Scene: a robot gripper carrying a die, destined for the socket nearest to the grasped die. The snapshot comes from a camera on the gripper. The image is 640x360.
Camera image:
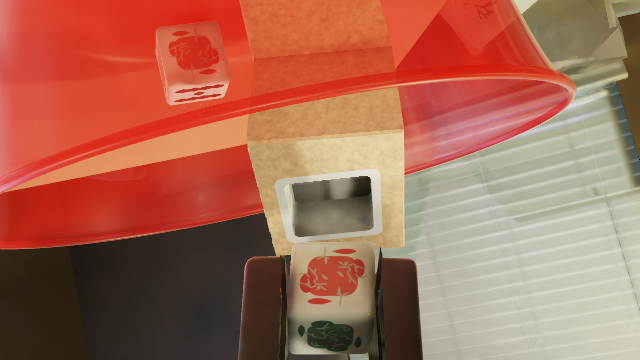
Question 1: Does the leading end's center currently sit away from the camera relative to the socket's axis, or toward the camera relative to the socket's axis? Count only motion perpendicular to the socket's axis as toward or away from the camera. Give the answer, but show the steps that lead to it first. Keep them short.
Leading end at (332,263), socket at (330,208)
Gap along the axis ≈ 9.6 mm
Pushed straight in, it lands at (331,225)
Its miss has a component of 17.2 px away from the camera
Scale that way ≈ 3.05 px/mm
Offset = 17.2 / 3.05 = 5.6 mm
Answer: Away
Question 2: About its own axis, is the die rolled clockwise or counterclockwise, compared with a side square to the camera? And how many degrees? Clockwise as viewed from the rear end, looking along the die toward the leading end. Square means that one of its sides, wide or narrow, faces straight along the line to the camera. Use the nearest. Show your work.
Across its leading end, its midline runs from (292,262) to (371,264)
Square to the camera, that would run from (292,263) to (371,263)
So it's rolled about 2° clockwise
Answer: Clockwise, 2°
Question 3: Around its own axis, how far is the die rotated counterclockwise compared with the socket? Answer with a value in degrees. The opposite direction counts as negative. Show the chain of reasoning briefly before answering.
Across its leading end, its midline runs from (292,262) to (371,264)
Matched to the socket, that would run from (293,265) to (371,261)
So it's rolled about 7° clockwise
Answer: -7
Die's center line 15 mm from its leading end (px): (332,331)
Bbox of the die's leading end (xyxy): [291, 237, 375, 286]
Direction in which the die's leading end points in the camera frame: [0.01, -0.75, 0.66]
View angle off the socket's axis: 50°
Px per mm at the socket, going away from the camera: 3.1
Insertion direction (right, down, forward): [-0.01, -0.74, 0.67]
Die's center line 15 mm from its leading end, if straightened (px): (334,330)
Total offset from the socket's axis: 5.6 mm
